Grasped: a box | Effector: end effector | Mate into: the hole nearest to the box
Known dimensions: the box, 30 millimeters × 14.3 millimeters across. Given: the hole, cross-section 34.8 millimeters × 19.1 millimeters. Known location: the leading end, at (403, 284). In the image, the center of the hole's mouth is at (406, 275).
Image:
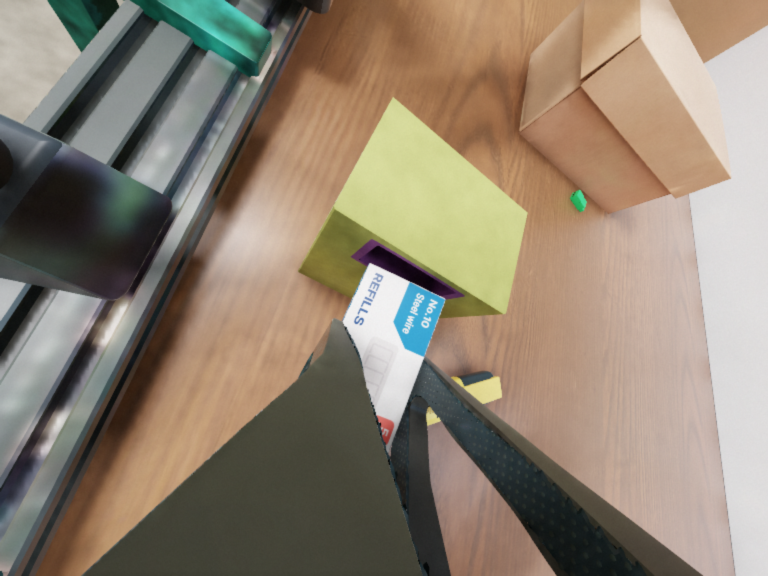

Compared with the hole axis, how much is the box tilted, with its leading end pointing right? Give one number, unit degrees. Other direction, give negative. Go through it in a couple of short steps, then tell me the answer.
Leading end at (403, 284)
30 mm back along its center line: (371, 361)
If it were straight, that would be at (374, 362)
The difference has a component of 3.2 px left
At about 2.94 px/mm, that's 3.2 / 2.94 = 1.1 mm
Its tail end leans asin(1.1 / 30) = 2° that way, so its leading end points right
Answer: 2
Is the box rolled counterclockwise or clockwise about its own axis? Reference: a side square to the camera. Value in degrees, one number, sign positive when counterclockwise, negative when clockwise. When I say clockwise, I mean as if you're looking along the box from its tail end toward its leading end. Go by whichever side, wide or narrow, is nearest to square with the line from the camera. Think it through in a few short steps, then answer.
Across its leading end, its midline runs from (367, 266) to (438, 300)
Square to the camera, that would run from (366, 268) to (441, 299)
So it's rolled about 11° clockwise
Answer: -11
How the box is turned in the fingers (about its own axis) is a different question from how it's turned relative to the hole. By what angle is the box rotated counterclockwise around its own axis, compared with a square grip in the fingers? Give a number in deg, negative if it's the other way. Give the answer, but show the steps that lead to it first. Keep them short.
Across its leading end, its midline runs from (367, 266) to (438, 300)
Square in the fingers, that would run from (368, 265) to (434, 301)
So it's rolled about 12° counterclockwise
Answer: 12
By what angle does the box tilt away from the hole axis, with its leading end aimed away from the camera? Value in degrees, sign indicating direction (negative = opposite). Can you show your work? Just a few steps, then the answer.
If it were straight, the box would be seen about 69° from end-on
It's seen about 75° from end-on
Its tail end leans 75 - 69 = 6° away from the camera, so its leading end points towards the camera
Answer: -6
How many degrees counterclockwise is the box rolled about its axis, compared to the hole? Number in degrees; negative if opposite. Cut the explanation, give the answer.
13
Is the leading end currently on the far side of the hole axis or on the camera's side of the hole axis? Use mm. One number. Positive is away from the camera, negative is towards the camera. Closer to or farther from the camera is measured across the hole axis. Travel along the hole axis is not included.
-0.3
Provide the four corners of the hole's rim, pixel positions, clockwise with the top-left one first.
(358, 259), (378, 244), (457, 292), (427, 298)
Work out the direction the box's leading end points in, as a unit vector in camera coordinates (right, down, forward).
[0.39, -0.89, 0.22]
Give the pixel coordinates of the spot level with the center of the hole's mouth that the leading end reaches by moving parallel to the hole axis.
(406, 275)
